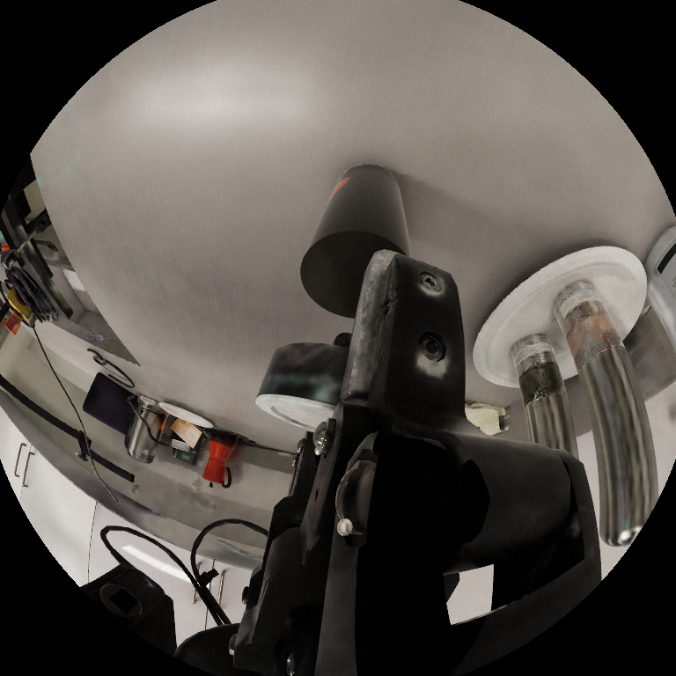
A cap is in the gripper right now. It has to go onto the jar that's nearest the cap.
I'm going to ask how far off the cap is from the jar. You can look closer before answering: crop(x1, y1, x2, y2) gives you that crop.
crop(230, 190, 530, 490)
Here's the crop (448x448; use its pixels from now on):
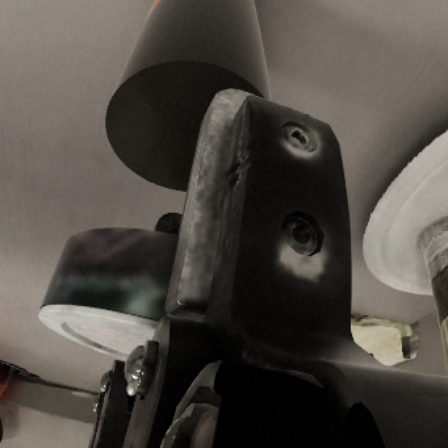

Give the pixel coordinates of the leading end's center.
[169, 286]

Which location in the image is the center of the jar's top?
[189, 136]

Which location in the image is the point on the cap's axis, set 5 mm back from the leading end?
[163, 311]

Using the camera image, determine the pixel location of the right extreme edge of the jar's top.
[273, 149]

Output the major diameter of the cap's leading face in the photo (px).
225

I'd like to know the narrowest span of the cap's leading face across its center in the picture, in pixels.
80

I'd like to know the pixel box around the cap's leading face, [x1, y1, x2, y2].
[62, 227, 282, 322]

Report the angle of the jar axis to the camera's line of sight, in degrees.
41

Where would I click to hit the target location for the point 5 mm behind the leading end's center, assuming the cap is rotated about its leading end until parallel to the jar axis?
[166, 311]

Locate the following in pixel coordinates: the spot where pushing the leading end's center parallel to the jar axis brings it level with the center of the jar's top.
[188, 147]

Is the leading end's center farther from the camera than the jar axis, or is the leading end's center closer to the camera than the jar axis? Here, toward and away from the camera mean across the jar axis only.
Farther

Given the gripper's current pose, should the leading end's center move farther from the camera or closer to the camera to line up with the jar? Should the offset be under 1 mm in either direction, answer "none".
Closer

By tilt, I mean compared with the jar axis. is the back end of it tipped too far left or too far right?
left

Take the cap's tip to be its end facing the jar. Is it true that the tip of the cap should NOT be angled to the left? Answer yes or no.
no

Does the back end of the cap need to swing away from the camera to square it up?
No

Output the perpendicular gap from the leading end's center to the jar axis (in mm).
3.5
